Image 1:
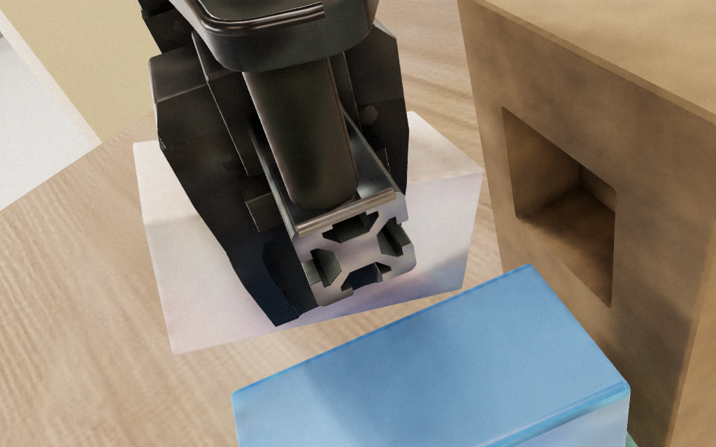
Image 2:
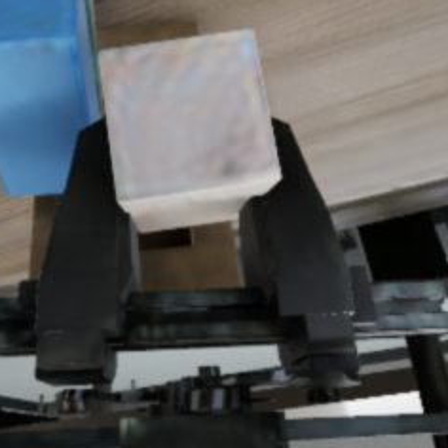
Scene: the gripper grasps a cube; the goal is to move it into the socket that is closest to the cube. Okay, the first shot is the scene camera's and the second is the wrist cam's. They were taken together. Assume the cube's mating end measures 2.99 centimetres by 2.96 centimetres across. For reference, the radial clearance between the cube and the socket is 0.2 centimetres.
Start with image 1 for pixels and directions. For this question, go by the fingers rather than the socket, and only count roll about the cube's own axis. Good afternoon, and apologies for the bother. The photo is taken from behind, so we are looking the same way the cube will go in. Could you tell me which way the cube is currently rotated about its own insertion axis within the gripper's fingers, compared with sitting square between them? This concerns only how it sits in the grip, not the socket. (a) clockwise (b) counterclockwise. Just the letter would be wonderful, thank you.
b
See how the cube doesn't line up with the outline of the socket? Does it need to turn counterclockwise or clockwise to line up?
clockwise
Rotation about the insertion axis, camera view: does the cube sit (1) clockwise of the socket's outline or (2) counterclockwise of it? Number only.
2
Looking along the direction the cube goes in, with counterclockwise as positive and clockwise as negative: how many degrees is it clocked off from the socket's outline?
2°
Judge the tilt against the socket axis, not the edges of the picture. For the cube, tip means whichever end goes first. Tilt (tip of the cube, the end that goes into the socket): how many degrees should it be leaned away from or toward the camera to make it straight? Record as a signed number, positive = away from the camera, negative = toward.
-16°
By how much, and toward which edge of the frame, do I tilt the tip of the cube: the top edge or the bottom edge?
14° toward the top edge
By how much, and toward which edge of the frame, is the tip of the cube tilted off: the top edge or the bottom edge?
14° toward the bottom edge
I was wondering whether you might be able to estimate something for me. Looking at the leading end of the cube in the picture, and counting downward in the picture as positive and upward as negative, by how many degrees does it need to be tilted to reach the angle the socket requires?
-14°
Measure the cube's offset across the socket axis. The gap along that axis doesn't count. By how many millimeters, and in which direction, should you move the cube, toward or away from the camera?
8.0 mm toward the camera
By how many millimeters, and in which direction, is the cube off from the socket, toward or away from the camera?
8.0 mm away from the camera
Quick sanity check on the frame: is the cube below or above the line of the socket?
Above
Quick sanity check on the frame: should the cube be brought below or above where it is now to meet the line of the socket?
Below
